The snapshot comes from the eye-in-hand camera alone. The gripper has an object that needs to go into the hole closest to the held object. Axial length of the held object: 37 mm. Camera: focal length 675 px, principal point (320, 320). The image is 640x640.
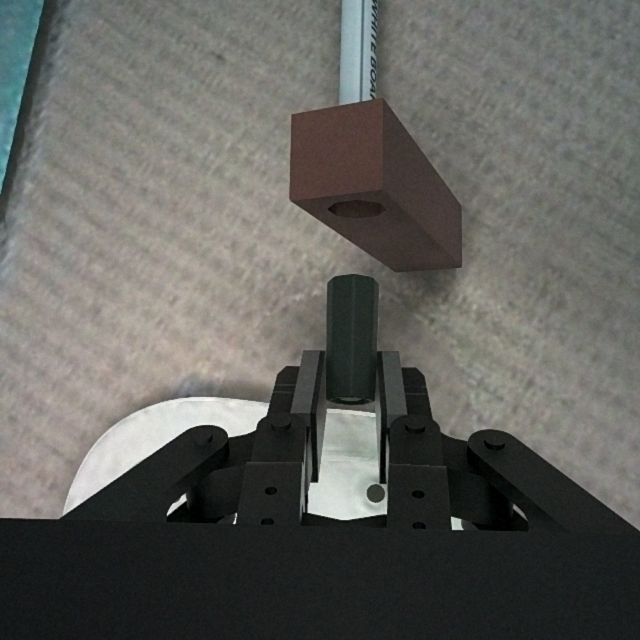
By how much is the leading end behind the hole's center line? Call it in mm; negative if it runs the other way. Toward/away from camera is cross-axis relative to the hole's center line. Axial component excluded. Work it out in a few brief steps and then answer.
Leading end at (353, 283), hole at (356, 209)
Gap along the axis ≈ 19.3 mm
Pushed straight in, it lands at (353, 222)
Its miss has a component of 12.6 px away from the viewer
Scale that way ≈ 0.99 px/mm
Offset = 12.6 / 0.99 = 12.7 mm
Answer: 12.7

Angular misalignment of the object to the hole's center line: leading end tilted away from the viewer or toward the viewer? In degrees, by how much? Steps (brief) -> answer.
If it were straight, the object would be seen about 78° from end-on
It's seen about 69° from end-on
Its back end leans 78 - 69 = 9° toward the viewer, so its leading end points away from the viewer
Answer: away, 9°
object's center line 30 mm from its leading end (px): (351, 378)
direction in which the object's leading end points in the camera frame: [0.03, -0.95, 0.30]
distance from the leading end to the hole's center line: 12.7 mm
